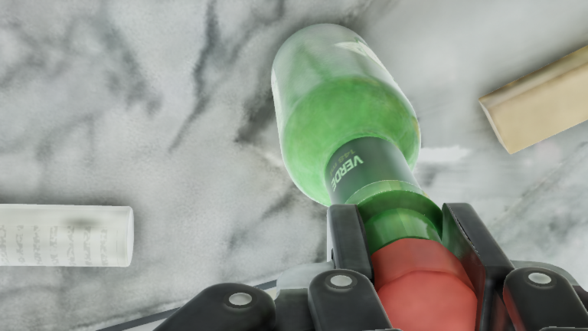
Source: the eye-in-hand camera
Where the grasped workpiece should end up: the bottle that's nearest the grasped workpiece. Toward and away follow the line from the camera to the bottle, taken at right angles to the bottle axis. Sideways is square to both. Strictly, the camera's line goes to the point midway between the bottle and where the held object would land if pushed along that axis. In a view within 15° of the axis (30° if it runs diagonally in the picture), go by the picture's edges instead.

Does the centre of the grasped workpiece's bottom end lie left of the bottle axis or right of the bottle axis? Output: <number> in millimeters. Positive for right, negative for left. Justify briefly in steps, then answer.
Leading end at (410, 285), bottle at (407, 275)
Gap along the axis ≈ 3.4 mm
Pushed straight on, it lands at (407, 276)
Its miss has a component of 0.6 px left
Scale that way ≈ 4.43 px/mm
Offset = 0.6 / 4.43 = 0.1 mm
=> -0.1
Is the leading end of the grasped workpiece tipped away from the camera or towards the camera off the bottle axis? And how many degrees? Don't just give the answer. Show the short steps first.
If it were straight, the grasped workpiece would be seen about 36° from end-on
It's seen about 31° from end-on
Its rear end leans 36 - 31 = 5° towards the camera, so its leading end points away from the camera
=> away, 5°
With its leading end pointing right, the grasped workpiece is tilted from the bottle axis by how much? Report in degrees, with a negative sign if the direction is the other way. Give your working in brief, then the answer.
Leading end at (410, 285)
10 mm back along its center line: (419, 309)
If it were straight, that would be at (421, 311)
The difference has a component of 0.5 px left
At about 4.82 px/mm, that's 0.5 / 4.82 = 0.1 mm
Its rear end leans asin(0.1 / 10) = 1° that way, so its leading end points right
=> +1
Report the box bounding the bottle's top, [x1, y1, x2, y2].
[363, 236, 451, 313]
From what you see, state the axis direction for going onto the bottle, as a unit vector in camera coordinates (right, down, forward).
[-0.07, -0.39, 0.92]
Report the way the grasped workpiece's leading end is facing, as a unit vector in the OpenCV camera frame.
[-0.03, -0.33, 0.94]
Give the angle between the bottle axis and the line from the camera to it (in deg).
35°
